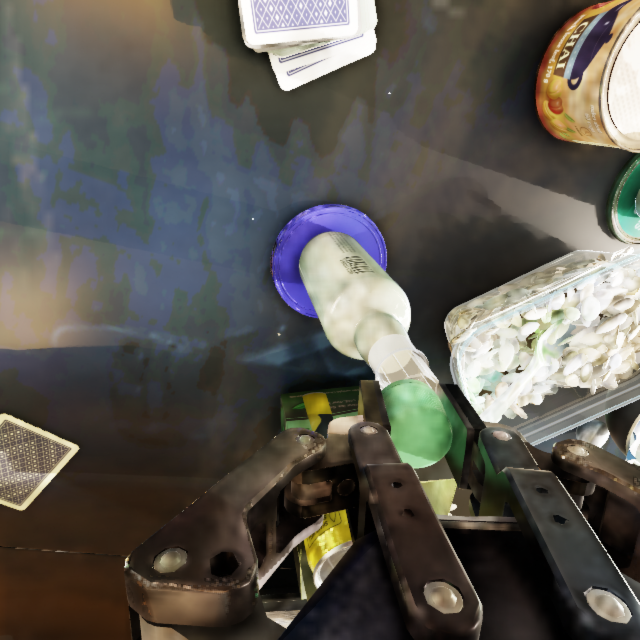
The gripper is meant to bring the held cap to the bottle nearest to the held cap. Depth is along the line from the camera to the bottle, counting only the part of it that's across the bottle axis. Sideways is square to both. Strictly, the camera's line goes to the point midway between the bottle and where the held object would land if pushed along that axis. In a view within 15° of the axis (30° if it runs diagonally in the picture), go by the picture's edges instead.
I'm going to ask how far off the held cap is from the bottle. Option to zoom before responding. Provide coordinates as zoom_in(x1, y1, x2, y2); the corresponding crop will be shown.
zoom_in(330, 350, 460, 480)
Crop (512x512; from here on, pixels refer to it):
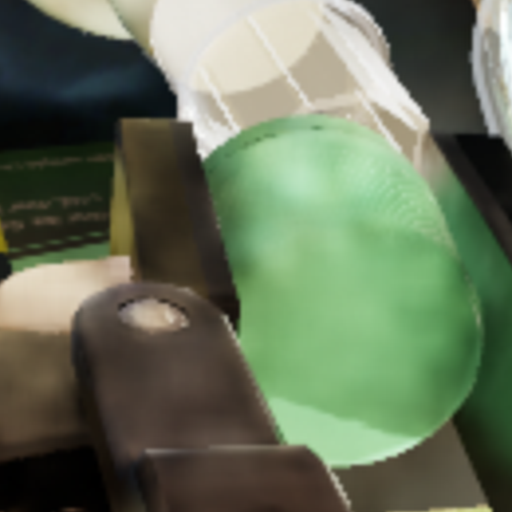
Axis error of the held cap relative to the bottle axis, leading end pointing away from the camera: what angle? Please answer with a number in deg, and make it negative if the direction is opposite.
15
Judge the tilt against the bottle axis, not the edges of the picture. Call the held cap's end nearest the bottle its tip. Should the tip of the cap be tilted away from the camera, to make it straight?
No
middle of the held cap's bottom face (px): [301, 228]
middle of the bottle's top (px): [339, 171]
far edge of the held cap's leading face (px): [357, 324]
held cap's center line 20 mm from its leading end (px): [340, 345]
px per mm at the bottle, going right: 9.8
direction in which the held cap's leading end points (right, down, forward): [0.03, -0.31, 0.95]
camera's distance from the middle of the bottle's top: 17.8 cm
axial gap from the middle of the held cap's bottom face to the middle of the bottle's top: 7.2 mm
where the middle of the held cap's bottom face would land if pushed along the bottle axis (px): [274, 183]
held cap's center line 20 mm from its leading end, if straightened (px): [386, 372]
